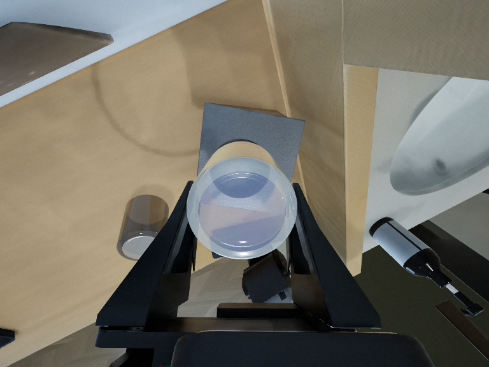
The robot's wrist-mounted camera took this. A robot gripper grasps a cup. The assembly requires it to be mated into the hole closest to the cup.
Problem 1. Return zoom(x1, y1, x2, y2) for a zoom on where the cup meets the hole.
zoom(170, 120, 320, 270)
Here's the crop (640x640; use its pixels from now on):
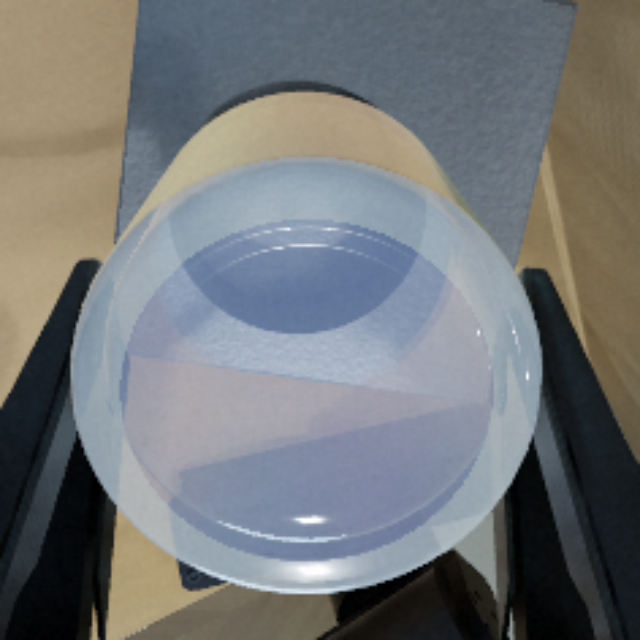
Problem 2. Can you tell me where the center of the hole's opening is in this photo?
[298, 212]
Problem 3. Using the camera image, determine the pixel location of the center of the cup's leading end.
[304, 250]
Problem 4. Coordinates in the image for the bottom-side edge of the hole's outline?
[298, 334]
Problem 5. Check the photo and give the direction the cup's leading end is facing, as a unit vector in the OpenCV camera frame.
[-0.02, -0.28, 0.96]
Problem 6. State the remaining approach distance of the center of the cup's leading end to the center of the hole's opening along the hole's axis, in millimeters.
Can't tell exactly from nearly end-on: roughly 36 to 61 mm. A look from the side would settle it.
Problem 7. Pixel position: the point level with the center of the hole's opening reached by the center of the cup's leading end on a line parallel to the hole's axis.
[301, 202]
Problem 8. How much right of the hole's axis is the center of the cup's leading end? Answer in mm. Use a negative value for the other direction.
1.1
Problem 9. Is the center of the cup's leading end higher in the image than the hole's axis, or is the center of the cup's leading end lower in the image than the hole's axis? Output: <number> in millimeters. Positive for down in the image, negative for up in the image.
-3.3
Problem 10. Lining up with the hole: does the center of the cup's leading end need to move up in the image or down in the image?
Down
